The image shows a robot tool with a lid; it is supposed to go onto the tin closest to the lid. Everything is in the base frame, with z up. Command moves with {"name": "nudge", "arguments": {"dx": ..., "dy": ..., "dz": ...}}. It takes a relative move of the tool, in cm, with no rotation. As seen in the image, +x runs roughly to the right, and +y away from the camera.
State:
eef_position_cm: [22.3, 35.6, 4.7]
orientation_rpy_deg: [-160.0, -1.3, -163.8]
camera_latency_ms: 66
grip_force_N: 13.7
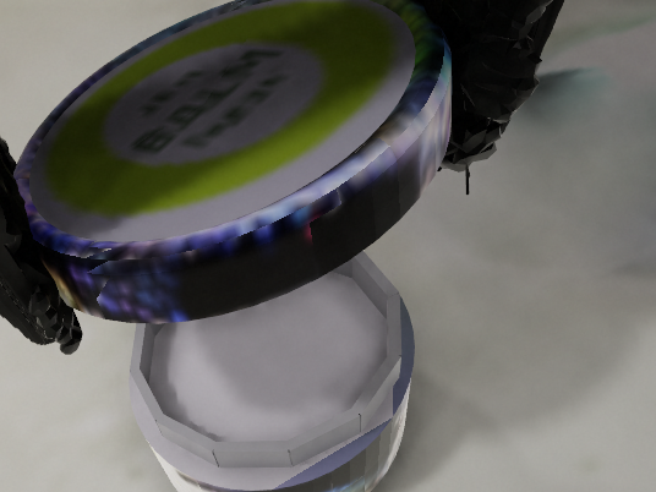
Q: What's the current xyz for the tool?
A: [22.3, 35.6, 4.7]

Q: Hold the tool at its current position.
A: {"name": "nudge", "arguments": {"dx": 0.0, "dy": 0.0, "dz": 0.0}}
